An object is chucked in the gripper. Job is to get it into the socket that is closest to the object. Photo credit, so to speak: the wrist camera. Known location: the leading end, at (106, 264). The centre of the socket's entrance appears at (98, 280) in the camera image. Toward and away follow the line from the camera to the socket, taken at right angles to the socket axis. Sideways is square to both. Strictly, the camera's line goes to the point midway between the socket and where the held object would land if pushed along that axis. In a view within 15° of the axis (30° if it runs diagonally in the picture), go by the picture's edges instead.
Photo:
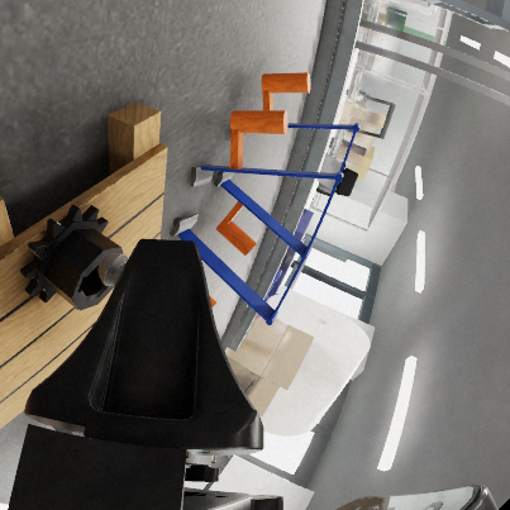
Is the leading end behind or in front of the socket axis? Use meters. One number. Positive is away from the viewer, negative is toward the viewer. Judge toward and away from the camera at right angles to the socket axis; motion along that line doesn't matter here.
-0.0158

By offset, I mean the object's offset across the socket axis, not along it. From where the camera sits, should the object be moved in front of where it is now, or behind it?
behind
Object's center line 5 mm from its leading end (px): (114, 269)
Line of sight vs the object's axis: 63 deg
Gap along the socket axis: 0.0063 m
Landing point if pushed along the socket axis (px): (95, 256)
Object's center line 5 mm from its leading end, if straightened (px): (114, 269)
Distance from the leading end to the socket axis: 0.0179 m
